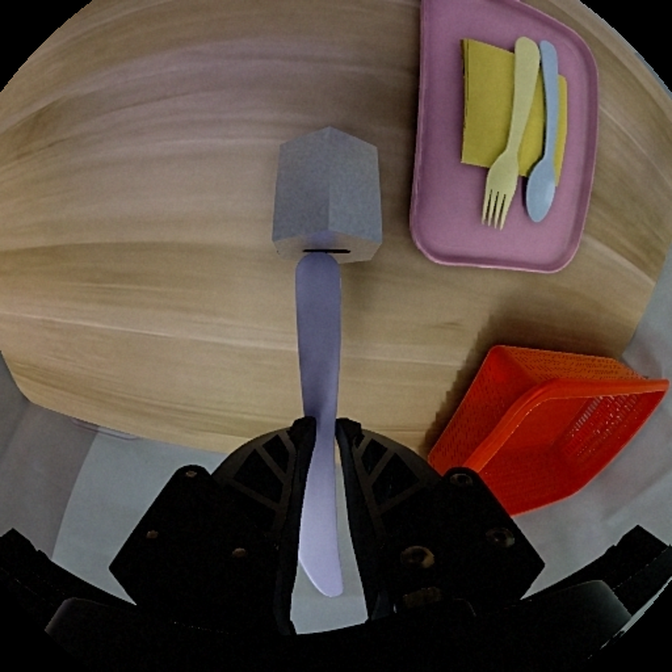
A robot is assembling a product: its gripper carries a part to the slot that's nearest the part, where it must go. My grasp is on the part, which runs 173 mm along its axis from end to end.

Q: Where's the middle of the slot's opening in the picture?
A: (326, 250)
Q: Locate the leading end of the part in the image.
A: (318, 252)
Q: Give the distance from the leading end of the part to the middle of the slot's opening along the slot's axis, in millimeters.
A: 2 mm
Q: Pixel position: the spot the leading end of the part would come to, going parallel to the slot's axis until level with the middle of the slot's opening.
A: (318, 248)
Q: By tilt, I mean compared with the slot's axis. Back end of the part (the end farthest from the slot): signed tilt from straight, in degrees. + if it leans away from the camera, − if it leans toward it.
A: -5°
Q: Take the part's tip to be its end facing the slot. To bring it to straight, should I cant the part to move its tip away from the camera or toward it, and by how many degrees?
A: Tip toward the camera, 5°
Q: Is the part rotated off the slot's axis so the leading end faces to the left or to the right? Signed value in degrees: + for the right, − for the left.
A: 0
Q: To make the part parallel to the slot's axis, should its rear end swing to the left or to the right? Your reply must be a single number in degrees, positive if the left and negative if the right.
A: 0
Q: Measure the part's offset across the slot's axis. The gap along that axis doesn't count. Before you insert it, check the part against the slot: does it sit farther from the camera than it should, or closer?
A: Closer
